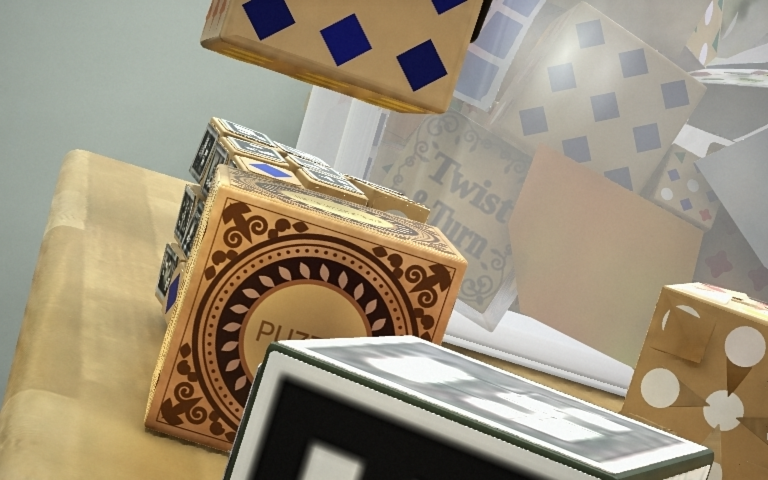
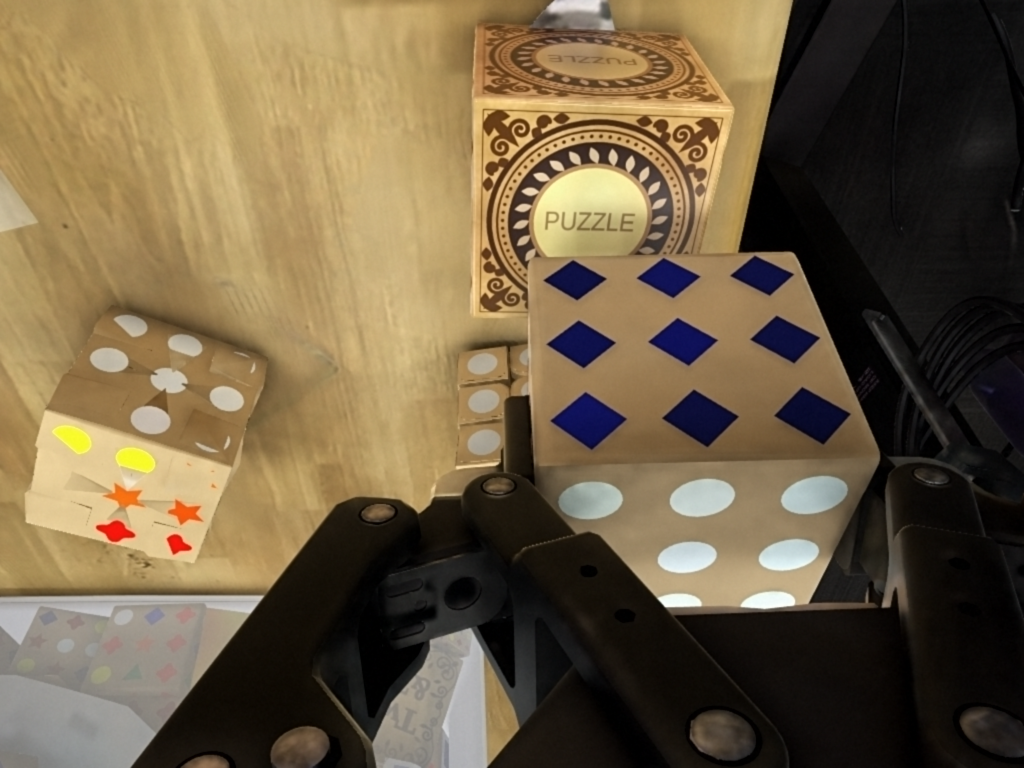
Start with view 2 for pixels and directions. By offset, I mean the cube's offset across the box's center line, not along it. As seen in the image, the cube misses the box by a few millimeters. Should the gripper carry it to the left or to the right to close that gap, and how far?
To the left, 6 mm

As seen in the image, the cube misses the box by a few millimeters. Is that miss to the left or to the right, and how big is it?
To the right, 6 mm

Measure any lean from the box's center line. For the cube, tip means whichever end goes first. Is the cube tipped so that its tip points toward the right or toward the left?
Its tip points toward the right.

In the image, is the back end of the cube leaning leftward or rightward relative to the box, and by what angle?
Leftward, 2°

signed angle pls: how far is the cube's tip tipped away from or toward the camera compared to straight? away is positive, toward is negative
-5°

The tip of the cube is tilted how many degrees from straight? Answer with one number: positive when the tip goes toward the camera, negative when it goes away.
+5°

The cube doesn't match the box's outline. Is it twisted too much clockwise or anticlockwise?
anticlockwise

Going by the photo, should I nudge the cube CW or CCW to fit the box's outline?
Nudge it 4° CW.

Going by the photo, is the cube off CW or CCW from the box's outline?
It's off 4° CCW.

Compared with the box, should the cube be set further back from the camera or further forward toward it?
Further forward

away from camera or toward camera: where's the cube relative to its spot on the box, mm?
away from camera, 20 mm

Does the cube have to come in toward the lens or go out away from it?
in
